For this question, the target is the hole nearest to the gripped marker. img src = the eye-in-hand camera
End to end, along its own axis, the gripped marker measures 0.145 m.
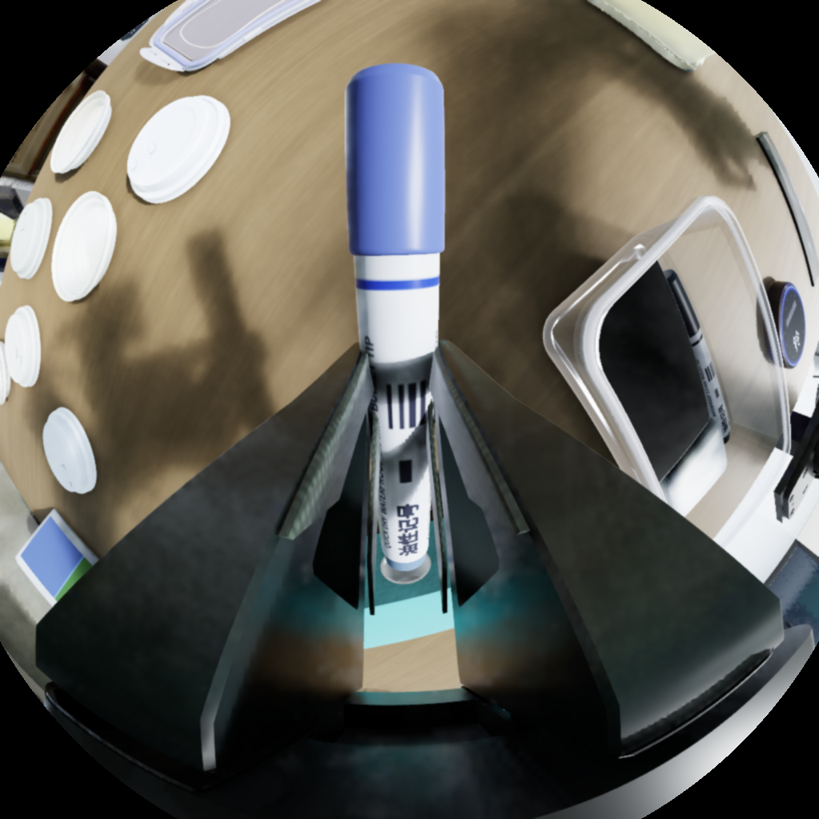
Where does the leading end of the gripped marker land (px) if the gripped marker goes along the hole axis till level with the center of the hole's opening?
(408, 570)
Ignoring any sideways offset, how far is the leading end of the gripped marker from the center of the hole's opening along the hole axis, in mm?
10.5 mm
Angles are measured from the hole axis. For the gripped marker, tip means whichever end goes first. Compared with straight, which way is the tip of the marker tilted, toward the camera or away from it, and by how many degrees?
Away from the camera, 2°
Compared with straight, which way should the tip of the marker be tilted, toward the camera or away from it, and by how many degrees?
Toward the camera, 2°
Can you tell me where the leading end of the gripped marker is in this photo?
(405, 557)
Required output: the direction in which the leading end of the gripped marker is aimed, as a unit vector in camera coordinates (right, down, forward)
[0.01, 0.85, 0.52]
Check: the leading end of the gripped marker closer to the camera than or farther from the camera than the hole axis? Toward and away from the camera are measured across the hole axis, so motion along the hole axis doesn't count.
closer
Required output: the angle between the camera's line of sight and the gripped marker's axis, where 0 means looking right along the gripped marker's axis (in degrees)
32°
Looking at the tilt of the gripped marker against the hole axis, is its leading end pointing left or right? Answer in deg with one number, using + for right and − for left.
-5
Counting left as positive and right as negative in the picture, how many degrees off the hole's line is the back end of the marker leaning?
-5°
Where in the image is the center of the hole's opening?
(405, 564)
